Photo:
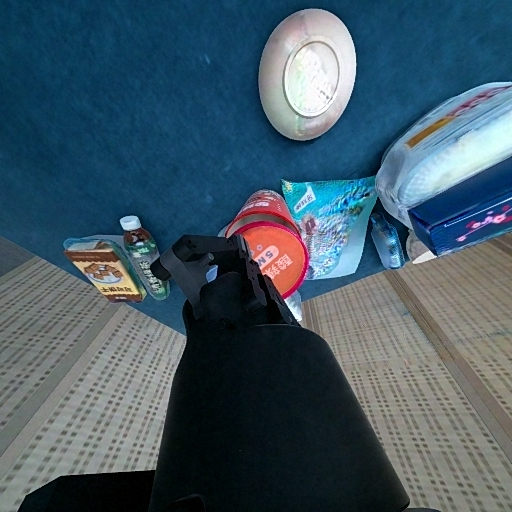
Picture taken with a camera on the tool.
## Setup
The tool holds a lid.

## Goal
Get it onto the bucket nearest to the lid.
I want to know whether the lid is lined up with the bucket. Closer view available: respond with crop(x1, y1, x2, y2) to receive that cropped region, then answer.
crop(200, 190, 330, 320)
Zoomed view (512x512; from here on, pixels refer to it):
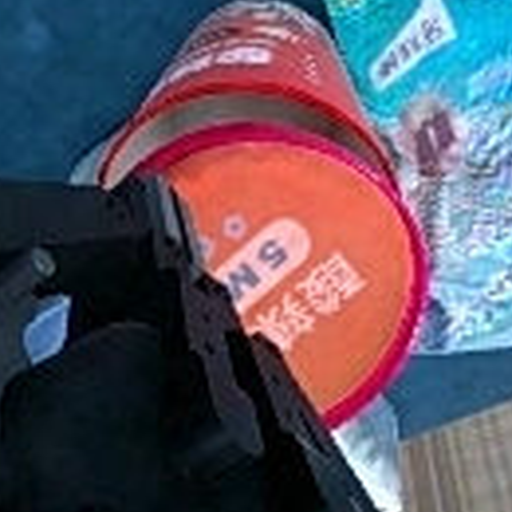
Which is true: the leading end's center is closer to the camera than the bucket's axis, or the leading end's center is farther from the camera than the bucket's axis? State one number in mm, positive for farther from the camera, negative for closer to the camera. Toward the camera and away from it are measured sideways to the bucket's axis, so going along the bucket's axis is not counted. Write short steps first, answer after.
Leading end at (249, 291), bucket at (245, 231)
Gap along the axis ≈ 23.1 mm
Pushed straight on, it lands at (252, 249)
Its miss has a component of 17.4 px farther from the camera
Scale that way ≈ 2.21 px/mm
Offset = 17.4 / 2.21 = 7.9 mm
=> +7.9
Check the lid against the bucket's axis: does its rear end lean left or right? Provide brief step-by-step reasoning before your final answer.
Leading end at (249, 291)
10 mm back along its center line: (258, 306)
If it were straight, that would be at (248, 311)
The difference has a component of 10.2 px right
At about 3.07 px/mm, that's 10.2 / 3.07 = 3.3 mm
Its rear end leans asin(3.3 / 10) = 19° that way, so its leading end points left
=> Right
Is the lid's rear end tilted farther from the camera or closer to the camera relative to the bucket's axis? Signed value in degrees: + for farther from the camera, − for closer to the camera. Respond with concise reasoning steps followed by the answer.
Leading end at (249, 291)
10 mm back along its center line: (258, 306)
If it were straight, that would be at (248, 311)
The difference has a component of 4.2 px closer to the camera
At about 2.25 px/mm, that's 4.2 / 2.25 = 1.9 mm
Its rear end leans asin(1.9 / 10) = 11° that way, so its leading end points farther from the camera
=> -11
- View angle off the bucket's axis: 36 degrees
